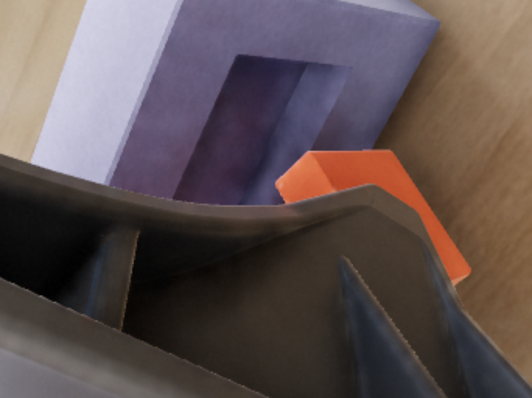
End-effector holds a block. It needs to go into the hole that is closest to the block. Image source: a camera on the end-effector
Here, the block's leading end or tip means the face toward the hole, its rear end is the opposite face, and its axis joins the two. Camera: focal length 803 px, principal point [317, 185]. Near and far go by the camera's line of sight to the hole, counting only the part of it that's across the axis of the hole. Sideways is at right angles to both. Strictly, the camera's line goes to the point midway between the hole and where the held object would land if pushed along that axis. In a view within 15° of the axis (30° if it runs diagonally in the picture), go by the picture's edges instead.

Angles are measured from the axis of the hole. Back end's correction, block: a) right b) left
a
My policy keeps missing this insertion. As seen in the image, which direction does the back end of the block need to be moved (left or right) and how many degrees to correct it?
Right, 13 degrees
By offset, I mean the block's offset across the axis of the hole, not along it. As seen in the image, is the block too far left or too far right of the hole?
Too far left
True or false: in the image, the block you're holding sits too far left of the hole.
True
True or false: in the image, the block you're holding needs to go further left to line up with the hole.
False
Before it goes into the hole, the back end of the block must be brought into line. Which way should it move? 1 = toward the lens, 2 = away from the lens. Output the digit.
1
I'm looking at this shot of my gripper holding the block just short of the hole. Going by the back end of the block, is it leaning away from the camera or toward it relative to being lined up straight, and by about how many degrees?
Away from the camera, 13°
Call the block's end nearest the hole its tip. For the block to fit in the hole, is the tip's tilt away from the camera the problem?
No
